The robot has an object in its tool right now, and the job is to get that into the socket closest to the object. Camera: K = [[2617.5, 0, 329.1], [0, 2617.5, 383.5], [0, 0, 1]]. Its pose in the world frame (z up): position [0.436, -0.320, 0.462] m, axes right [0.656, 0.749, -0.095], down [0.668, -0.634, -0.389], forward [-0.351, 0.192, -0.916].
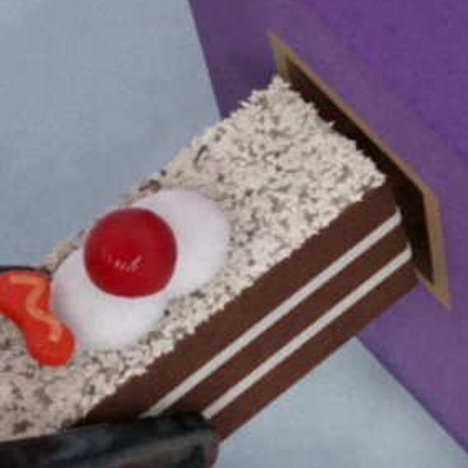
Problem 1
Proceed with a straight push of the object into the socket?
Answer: No. Turn the object 10 degrees clockwise, as seen from its rear end. Then slide it straight in.
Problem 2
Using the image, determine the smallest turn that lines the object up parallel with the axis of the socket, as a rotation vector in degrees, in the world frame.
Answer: [1, 0, 0]
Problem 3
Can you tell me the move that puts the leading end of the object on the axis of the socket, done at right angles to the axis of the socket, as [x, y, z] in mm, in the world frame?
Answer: [0.5, 0.0, 0.1]
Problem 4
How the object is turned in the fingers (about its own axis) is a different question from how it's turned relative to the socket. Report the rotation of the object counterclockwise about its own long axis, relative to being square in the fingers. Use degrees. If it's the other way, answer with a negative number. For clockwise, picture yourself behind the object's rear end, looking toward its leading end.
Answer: 6
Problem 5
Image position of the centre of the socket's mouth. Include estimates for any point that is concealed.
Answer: [361, 173]
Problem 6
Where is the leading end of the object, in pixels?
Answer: [352, 176]
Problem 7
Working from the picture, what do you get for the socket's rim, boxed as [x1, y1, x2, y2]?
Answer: [283, 51, 436, 288]
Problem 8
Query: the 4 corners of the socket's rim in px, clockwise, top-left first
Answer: [283, 51], [422, 190], [436, 288], [307, 158]
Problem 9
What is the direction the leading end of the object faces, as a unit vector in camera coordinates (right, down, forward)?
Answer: [0.77, -0.61, 0.20]
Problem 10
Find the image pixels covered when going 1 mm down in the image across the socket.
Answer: 6.3
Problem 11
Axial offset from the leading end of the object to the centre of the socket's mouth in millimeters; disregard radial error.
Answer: 1 mm
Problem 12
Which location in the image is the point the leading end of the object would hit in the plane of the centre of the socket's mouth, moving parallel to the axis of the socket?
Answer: [359, 171]
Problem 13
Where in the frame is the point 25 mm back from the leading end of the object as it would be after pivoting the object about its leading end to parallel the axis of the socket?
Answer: [231, 273]
